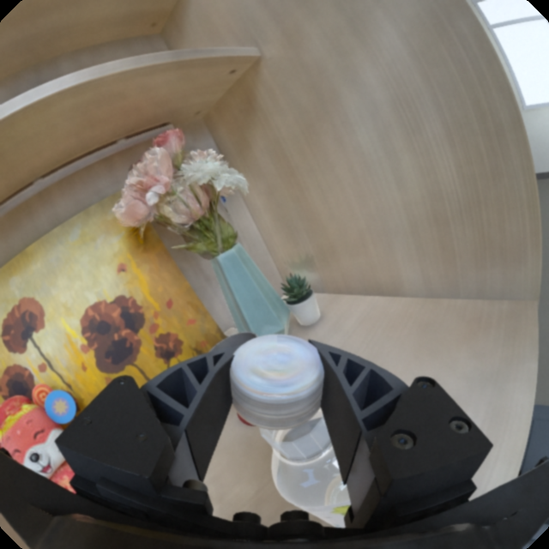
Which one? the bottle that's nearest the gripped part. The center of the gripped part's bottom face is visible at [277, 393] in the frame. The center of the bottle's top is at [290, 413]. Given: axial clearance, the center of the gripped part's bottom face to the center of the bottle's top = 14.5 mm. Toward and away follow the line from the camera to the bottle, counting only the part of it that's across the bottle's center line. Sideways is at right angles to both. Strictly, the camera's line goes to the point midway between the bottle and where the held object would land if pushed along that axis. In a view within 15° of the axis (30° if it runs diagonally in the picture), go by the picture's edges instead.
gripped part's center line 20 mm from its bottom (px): [277, 361]
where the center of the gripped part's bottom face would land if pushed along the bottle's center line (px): [289, 411]
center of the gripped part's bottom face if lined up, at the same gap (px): [278, 396]
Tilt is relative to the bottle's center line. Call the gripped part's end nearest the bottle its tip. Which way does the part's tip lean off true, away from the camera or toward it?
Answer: Away
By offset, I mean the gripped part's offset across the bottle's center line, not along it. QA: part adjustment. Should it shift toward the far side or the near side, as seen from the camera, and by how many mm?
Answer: Near side, 2.0 mm
